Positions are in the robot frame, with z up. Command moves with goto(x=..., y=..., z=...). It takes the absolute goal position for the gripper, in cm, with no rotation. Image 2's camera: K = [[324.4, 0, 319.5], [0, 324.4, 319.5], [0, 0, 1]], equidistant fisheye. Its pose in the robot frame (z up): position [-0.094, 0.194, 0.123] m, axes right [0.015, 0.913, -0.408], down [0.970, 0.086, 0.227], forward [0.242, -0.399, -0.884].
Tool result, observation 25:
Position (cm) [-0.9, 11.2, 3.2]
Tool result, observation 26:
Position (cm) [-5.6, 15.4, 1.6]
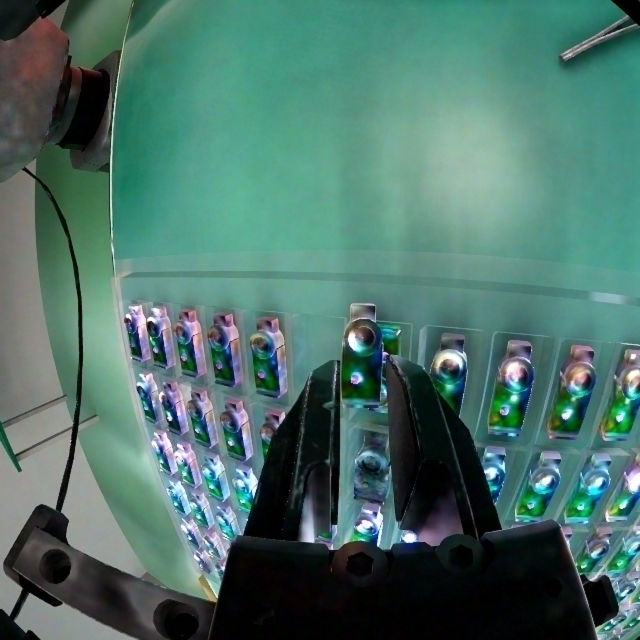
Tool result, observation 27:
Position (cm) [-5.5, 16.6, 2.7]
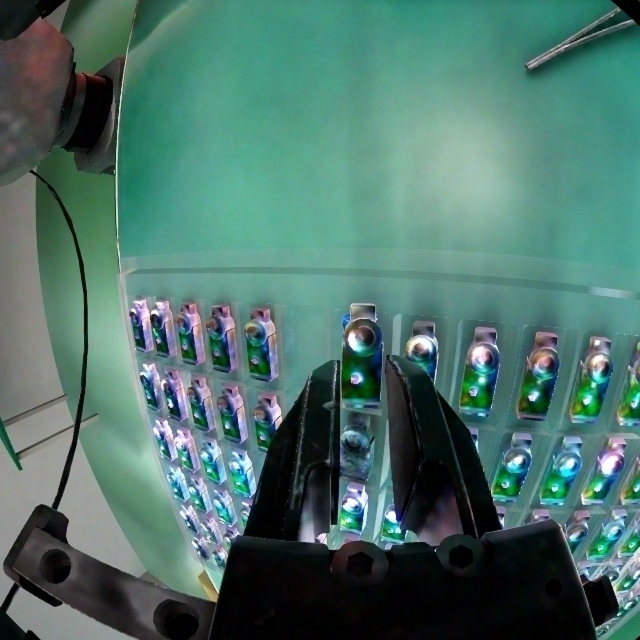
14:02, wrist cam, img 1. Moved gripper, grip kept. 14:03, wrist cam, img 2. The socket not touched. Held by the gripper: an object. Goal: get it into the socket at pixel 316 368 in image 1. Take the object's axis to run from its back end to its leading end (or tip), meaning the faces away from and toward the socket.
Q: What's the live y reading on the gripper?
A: 16.6
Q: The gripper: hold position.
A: goto(x=-5.5, y=16.6, z=2.7)
